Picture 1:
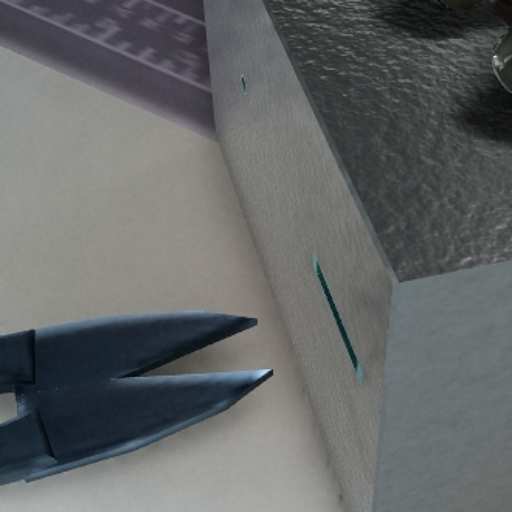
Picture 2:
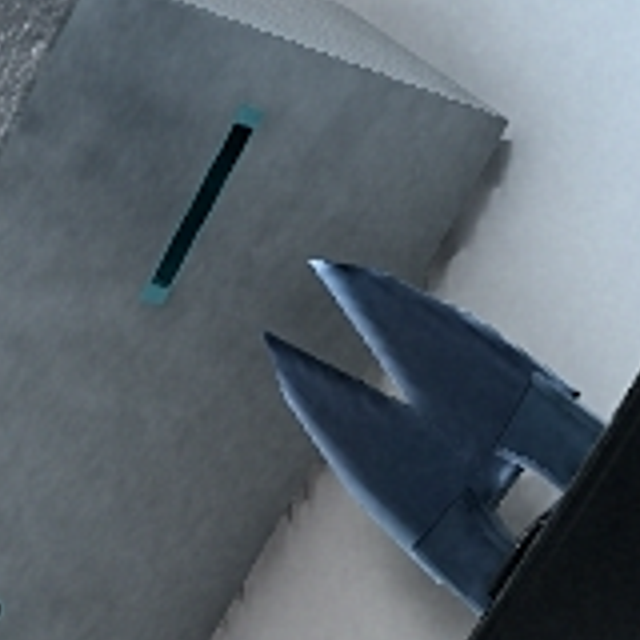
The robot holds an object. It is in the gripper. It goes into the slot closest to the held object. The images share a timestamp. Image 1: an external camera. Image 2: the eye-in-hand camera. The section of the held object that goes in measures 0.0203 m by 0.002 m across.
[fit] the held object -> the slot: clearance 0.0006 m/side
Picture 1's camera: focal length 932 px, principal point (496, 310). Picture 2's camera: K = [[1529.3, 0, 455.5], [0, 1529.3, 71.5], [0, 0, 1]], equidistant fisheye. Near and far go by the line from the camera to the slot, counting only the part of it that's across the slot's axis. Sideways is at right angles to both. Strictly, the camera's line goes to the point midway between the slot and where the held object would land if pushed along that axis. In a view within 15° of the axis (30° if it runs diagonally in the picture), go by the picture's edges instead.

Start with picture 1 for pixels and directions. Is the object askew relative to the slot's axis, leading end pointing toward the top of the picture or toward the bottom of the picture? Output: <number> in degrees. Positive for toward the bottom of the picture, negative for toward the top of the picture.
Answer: -1

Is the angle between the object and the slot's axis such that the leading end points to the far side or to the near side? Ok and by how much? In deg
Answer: 1 deg to the near side

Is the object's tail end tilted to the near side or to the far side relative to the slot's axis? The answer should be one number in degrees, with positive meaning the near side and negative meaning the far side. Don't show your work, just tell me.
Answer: -1

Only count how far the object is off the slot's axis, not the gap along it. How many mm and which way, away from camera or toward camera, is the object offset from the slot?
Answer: 9.4 mm away from the camera.

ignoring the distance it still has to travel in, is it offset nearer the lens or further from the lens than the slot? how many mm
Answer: further from the lens, 9.4 mm

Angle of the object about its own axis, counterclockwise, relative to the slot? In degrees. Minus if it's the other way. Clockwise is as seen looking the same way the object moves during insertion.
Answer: -7

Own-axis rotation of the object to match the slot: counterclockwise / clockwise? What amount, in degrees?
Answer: 7 deg counterclockwise

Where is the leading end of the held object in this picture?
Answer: (265, 346)

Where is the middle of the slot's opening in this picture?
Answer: (336, 315)

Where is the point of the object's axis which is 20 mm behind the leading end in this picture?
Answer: (133, 378)

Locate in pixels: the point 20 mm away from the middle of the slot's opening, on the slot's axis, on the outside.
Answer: (202, 343)

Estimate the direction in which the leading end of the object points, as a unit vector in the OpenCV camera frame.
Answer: [0.91, -0.23, 0.34]

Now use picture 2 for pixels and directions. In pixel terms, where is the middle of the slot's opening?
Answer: (200, 207)

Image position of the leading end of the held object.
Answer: (288, 295)

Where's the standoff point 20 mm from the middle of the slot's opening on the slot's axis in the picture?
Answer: (304, 303)

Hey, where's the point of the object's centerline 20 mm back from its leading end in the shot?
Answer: (403, 396)

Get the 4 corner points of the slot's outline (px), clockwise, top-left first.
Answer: (234, 122), (254, 128), (168, 287), (149, 284)

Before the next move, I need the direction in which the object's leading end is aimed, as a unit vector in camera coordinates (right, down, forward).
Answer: [-0.67, -0.45, 0.59]

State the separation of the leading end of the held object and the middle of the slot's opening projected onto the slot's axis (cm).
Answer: 1.02

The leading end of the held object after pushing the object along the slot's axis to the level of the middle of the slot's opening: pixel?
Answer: (238, 248)

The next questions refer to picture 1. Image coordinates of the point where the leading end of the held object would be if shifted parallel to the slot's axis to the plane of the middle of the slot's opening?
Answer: (327, 332)
